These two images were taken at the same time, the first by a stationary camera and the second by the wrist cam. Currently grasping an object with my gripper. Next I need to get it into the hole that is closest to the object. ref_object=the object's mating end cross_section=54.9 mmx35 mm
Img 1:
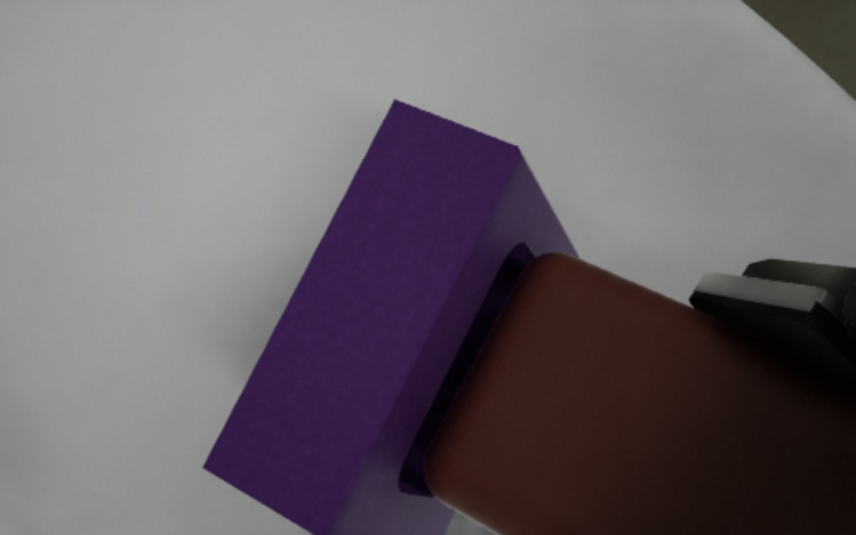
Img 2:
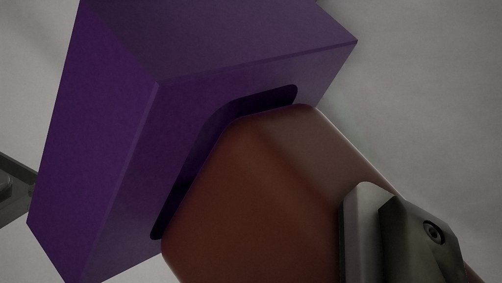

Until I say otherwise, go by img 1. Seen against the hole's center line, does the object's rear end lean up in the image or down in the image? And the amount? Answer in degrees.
1° down

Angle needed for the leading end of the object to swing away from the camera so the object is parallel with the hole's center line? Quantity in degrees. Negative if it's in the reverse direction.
-1

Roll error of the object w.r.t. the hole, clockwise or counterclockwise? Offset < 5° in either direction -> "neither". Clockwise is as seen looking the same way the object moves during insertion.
neither

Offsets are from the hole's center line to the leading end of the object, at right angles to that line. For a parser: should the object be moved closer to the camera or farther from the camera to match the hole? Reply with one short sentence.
It should be moved farther from the camera.

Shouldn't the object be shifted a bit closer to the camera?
No
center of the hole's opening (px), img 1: [476, 374]
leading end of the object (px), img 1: [487, 370]
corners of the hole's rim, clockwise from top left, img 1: [517, 232], [549, 278], [441, 499], [388, 490]
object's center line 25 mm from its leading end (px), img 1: [595, 425]
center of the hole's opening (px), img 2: [222, 166]
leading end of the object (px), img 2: [225, 169]
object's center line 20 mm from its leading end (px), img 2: [271, 225]
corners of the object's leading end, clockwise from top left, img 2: [225, 115], [298, 98], [224, 208], [155, 237]
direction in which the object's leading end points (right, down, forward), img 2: [-0.61, -0.70, 0.36]
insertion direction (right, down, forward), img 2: [-0.63, -0.68, 0.36]
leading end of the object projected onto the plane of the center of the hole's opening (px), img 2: [220, 164]
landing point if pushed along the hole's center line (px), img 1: [478, 366]
